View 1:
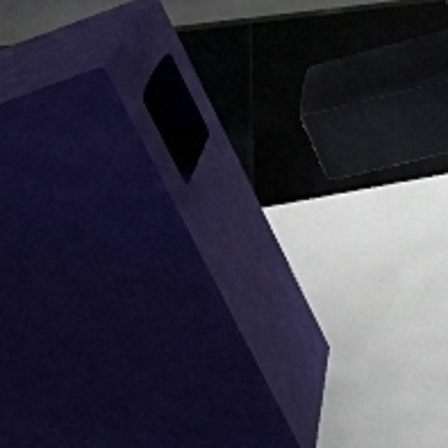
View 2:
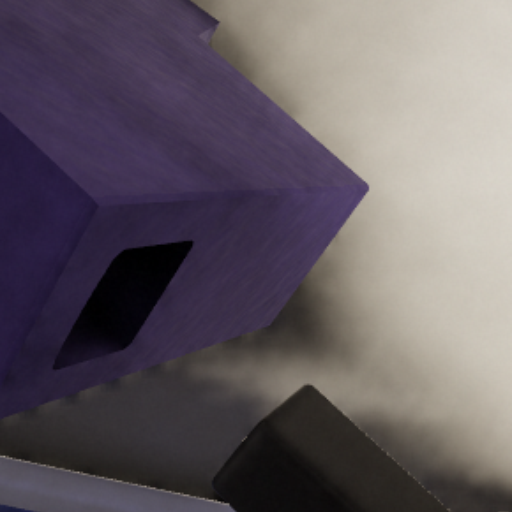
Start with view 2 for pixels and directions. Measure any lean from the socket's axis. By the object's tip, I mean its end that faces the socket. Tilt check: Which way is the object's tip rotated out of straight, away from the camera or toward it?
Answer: The tip is rotated 5° toward the camera.

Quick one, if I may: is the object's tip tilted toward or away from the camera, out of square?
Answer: Toward

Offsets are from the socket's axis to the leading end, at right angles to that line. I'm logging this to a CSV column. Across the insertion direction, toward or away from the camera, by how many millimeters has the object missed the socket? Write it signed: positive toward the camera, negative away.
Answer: -5.4

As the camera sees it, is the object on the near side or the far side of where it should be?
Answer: the far side
